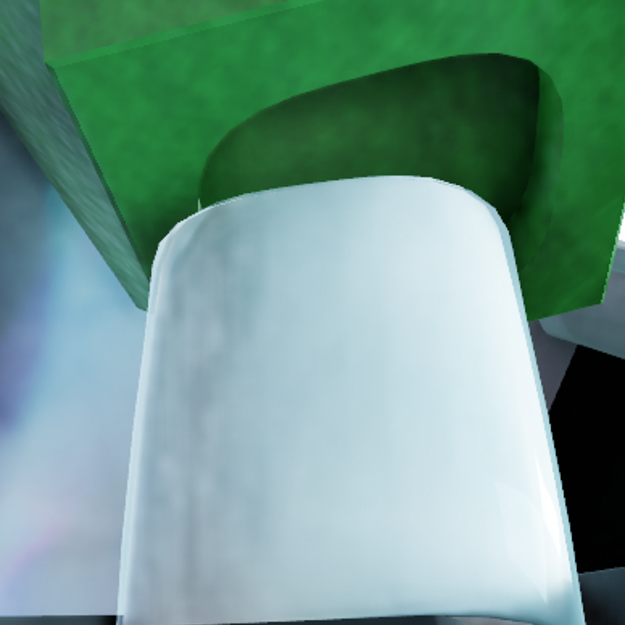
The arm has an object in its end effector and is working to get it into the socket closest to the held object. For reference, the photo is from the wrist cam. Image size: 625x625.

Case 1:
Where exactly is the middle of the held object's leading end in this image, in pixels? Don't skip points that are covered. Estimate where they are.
(339, 309)
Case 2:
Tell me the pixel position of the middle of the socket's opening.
(386, 219)
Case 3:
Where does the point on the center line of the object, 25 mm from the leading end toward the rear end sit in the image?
(343, 398)
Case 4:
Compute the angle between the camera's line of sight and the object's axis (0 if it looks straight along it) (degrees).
47
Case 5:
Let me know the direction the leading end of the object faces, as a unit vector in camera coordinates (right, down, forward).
[-0.03, -0.79, 0.62]
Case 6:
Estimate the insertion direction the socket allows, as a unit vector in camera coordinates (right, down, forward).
[-0.22, -0.82, 0.53]
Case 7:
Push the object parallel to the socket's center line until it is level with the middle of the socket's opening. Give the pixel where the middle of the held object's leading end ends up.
(329, 276)
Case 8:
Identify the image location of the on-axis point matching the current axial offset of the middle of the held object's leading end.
(398, 252)
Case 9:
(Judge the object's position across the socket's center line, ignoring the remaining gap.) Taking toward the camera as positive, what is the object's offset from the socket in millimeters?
-12.3 mm
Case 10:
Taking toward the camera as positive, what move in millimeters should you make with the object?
12.3 mm
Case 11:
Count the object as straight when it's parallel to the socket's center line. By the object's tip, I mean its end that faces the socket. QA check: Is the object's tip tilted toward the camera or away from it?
The tip is tilted 8° away from the camera.
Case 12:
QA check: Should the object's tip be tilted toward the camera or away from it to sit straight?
The tip should be tilted 8° toward the camera.
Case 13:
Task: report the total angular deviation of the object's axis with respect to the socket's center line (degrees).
12
